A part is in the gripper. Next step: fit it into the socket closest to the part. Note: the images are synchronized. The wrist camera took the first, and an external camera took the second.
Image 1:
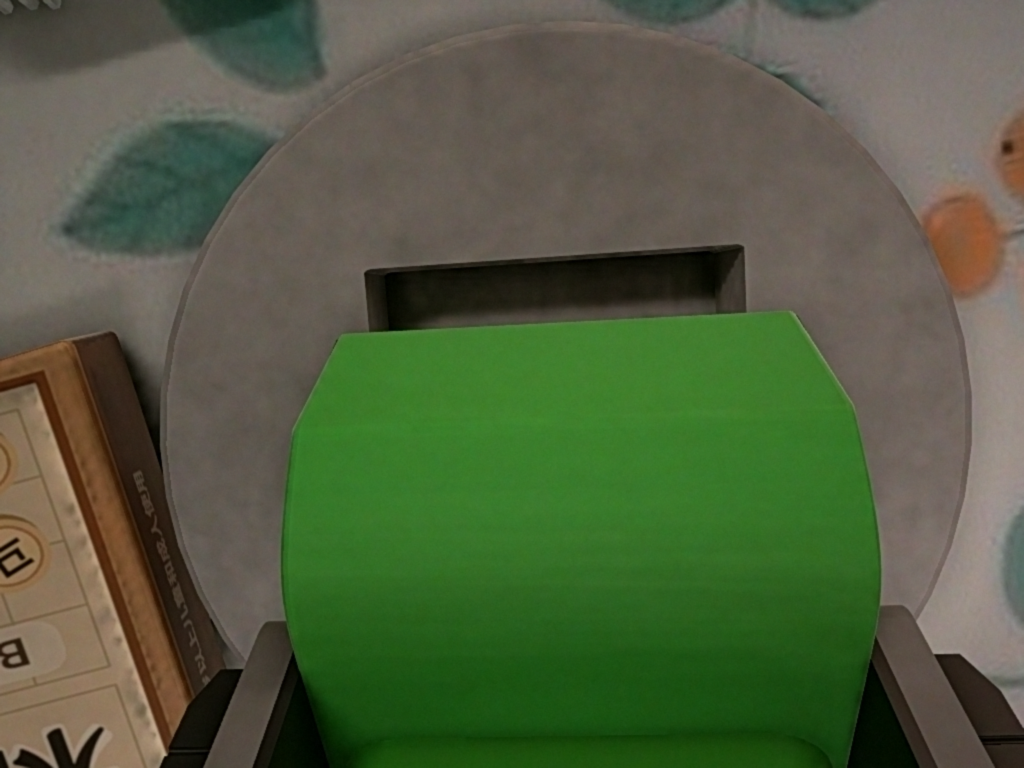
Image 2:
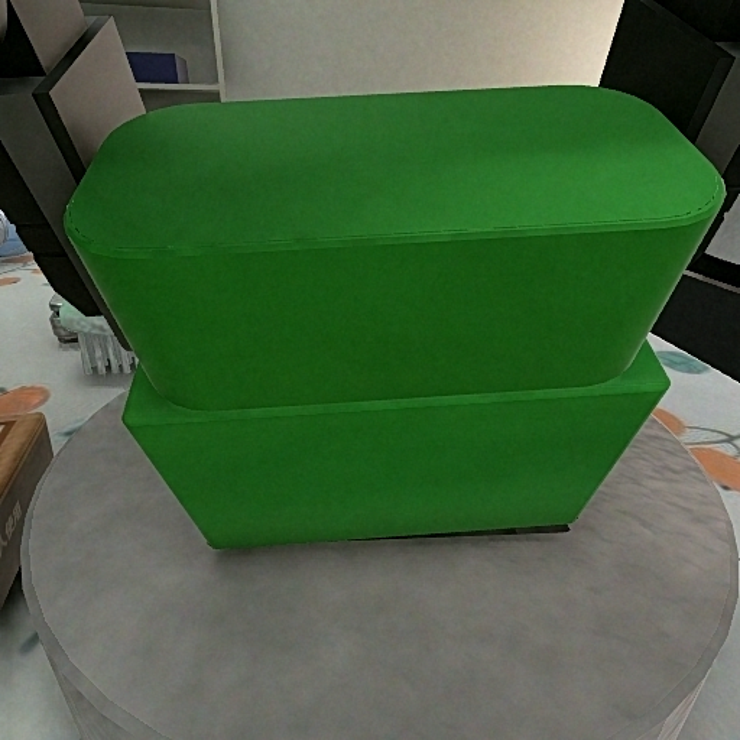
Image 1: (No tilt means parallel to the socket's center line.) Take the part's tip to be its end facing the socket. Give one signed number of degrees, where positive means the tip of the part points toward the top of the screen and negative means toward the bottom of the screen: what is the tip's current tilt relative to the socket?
24

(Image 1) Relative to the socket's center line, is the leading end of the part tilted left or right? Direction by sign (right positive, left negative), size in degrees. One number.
+2

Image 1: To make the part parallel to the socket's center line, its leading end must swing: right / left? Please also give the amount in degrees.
Left, 2 deg

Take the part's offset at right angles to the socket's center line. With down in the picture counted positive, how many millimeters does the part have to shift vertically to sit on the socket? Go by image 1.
-6 mm
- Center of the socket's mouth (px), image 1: [564, 445]
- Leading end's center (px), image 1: [571, 503]
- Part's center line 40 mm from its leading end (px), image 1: [580, 729]
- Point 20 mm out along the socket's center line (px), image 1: [572, 470]
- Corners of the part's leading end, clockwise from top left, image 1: [337, 332], [796, 309], [758, 640], [403, 648]
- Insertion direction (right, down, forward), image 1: [0.01, -0.11, 0.99]
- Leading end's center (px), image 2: [380, 390]
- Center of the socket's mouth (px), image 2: [378, 434]
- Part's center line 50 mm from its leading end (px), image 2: [378, 160]
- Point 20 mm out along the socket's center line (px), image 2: [380, 356]
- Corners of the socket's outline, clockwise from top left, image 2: [256, 373], [479, 369], [571, 532], [205, 546]
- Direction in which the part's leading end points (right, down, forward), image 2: [0.02, 0.64, 0.77]
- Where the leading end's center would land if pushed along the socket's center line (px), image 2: [379, 450]
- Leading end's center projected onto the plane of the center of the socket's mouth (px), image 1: [565, 480]

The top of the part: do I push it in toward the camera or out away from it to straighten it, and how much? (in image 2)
Out away from the camera, 24 degrees
